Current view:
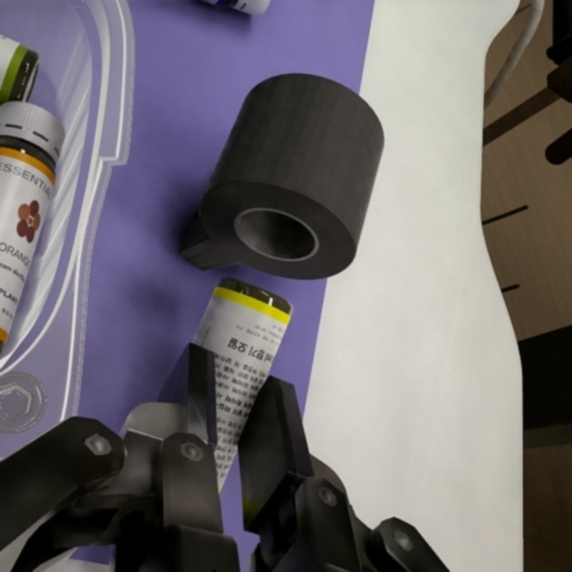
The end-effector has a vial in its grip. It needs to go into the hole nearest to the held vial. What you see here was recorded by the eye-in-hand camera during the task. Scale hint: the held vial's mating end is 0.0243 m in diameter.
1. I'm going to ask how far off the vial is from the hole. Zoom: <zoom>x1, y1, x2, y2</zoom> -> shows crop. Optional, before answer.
<zoom>170, 150, 440, 420</zoom>
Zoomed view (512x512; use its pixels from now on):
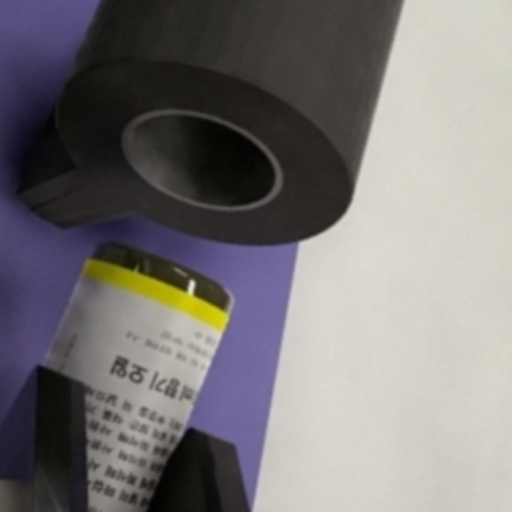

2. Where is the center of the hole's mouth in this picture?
(201, 162)

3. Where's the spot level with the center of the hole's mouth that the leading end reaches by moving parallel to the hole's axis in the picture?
(202, 162)

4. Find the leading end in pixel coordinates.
(166, 267)

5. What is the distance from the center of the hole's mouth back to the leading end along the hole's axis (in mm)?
21 mm

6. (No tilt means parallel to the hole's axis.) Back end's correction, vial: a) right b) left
a

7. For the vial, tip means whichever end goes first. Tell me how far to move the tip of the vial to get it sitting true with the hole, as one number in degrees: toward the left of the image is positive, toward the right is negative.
3°

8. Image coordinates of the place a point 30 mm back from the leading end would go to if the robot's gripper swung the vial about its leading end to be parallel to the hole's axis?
(106, 443)

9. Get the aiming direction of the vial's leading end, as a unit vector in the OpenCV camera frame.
[0.37, -0.92, 0.14]

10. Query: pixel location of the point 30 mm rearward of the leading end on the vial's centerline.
(93, 448)

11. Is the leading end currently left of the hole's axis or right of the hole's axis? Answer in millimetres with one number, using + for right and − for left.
0

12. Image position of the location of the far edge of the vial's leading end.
(165, 276)

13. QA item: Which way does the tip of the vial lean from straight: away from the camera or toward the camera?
The tip leans 20° toward the camera.

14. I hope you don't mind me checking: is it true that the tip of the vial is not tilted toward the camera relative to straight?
No
